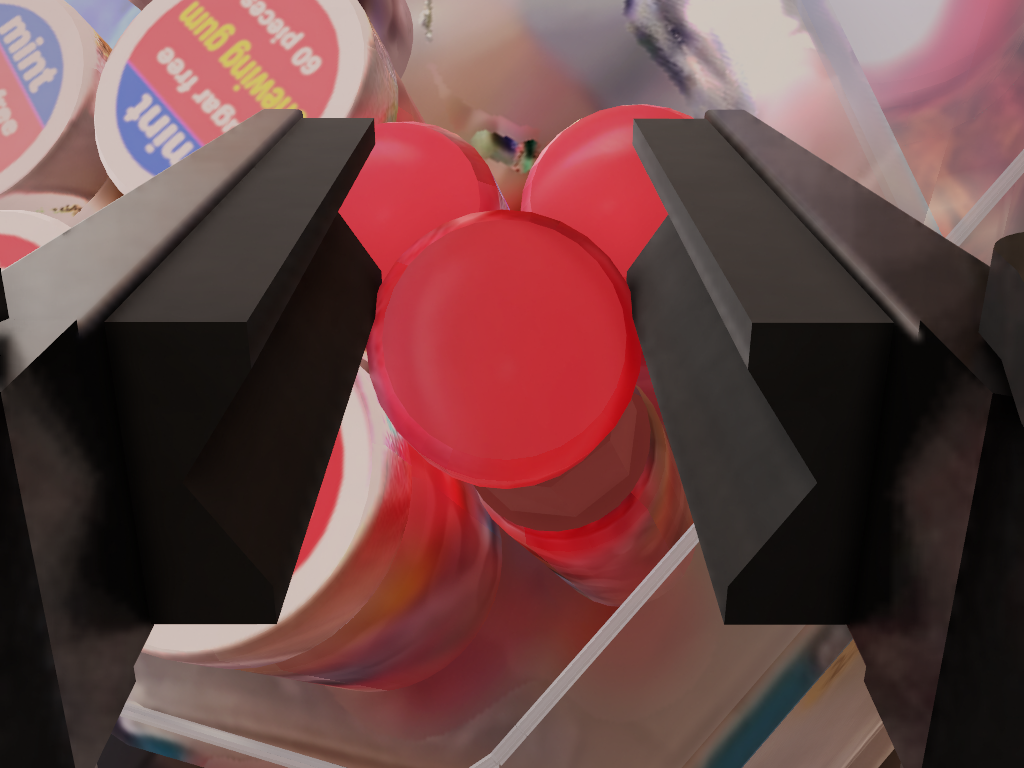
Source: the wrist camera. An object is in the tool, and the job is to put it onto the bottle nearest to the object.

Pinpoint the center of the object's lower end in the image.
[504, 367]

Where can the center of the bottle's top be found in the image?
[527, 397]

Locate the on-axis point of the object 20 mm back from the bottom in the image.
[504, 336]

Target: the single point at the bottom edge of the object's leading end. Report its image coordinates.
[504, 489]

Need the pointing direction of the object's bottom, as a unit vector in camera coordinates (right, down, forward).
[-0.01, 0.14, 0.99]

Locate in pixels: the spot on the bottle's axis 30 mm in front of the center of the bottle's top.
[462, 305]

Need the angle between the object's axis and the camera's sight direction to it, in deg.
9°

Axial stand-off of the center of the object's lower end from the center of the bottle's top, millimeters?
6.9 mm

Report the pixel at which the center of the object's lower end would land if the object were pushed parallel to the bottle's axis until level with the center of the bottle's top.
[517, 385]

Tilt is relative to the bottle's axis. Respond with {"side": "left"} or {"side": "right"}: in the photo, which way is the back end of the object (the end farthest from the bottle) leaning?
{"side": "right"}

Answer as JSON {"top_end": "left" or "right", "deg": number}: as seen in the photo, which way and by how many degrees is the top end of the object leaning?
{"top_end": "right", "deg": 13}

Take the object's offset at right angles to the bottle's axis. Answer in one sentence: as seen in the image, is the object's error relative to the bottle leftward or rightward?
Its error is leftward.

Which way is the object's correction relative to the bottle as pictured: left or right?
Right

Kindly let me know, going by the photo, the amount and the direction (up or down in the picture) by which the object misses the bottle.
Up, 1.7 mm

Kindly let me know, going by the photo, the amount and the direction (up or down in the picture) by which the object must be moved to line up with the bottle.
Down, 1.7 mm

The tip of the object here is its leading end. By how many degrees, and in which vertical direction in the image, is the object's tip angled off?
11° up

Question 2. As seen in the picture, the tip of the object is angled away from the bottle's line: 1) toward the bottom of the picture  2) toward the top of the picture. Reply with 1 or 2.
2

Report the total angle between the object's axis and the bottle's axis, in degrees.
17°
